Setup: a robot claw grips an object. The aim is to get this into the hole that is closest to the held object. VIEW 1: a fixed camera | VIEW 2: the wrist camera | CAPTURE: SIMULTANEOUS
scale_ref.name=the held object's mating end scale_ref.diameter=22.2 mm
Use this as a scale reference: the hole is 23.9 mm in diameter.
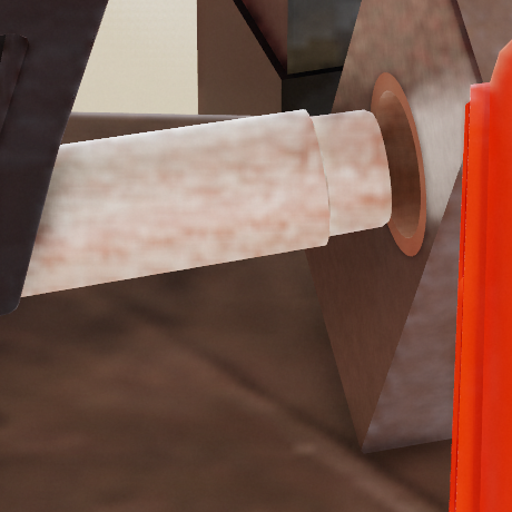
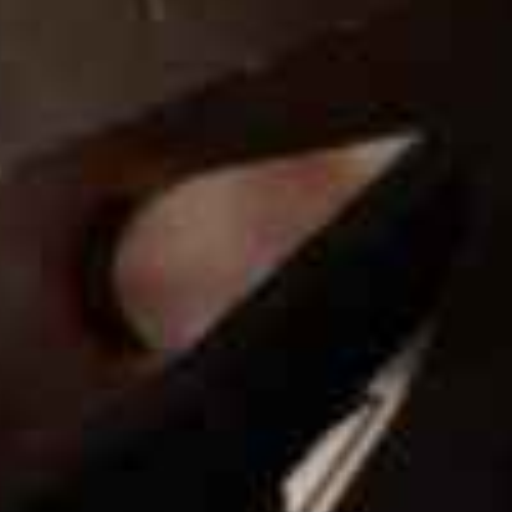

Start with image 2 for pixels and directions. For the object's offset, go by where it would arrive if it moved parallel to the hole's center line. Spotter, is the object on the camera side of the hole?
No
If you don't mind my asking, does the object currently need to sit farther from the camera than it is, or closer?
closer
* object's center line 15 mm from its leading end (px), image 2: x=248, y=272
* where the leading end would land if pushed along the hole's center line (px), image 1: x=394, y=164
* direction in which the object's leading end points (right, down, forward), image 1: [0.97, -0.16, 0.18]
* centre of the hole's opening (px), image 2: x=163, y=272
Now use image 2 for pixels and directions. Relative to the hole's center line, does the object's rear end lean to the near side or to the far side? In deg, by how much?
far side, 5°
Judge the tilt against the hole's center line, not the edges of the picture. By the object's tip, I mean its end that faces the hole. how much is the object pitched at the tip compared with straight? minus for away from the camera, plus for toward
+5°
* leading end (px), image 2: x=185, y=273
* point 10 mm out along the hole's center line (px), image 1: x=338, y=173
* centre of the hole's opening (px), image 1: x=397, y=164
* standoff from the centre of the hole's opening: 2.7 mm
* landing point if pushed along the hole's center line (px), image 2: x=177, y=273
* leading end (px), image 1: x=378, y=167
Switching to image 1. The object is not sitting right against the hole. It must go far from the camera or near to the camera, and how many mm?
Near to the camera, by 1.8 mm.
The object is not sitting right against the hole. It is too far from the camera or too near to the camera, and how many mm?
Too far from the camera, by 1.8 mm.
